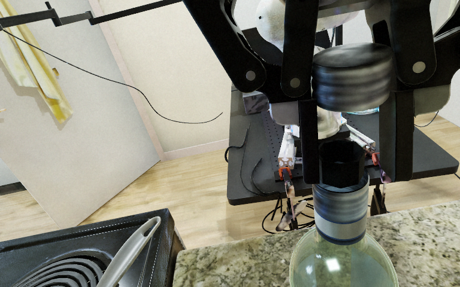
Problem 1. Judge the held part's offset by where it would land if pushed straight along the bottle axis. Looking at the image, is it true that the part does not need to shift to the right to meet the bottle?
Yes
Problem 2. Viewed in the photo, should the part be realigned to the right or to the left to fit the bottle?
Left
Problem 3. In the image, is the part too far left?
No
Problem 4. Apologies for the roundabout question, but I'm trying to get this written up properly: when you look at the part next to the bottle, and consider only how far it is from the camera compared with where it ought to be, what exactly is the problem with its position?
It's too close to the camera
